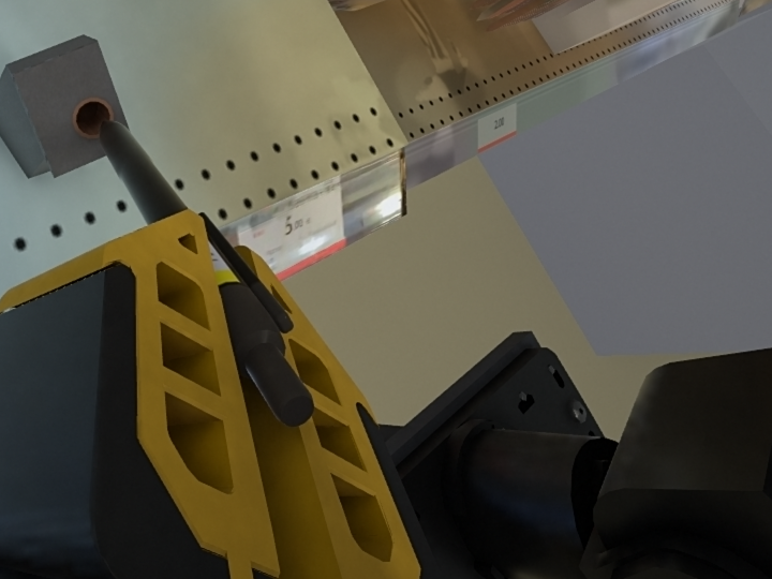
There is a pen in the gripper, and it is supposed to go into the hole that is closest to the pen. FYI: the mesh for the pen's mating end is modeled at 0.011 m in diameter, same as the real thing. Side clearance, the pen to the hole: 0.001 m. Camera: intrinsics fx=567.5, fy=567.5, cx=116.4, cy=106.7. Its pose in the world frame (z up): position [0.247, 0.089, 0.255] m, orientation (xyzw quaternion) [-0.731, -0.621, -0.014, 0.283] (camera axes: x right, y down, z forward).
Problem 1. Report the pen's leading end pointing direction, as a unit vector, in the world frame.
[-0.59, 0.24, -0.77]
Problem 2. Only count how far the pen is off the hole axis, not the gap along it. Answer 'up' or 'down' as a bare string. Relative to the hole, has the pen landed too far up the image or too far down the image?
down
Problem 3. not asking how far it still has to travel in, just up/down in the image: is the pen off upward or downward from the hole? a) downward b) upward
a
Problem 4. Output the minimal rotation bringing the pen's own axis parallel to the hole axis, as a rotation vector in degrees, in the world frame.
[-2, -3, 1]
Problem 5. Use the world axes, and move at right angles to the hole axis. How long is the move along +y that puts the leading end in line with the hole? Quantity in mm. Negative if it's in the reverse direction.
-4.5
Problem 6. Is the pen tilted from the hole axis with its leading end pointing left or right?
right
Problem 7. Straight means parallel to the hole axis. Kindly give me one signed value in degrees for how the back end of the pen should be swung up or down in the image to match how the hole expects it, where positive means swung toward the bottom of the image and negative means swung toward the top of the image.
-3°
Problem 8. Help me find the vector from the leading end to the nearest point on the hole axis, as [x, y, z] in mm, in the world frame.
[-2.3, -4.5, 0.5]
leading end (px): (105, 124)
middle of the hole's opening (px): (93, 118)
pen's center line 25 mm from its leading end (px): (119, 144)
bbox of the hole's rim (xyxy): [76, 101, 109, 135]
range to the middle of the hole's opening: 21.6 cm
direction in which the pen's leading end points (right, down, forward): [-0.21, -0.25, 0.95]
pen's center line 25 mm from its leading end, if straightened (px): (123, 141)
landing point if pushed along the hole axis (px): (104, 123)
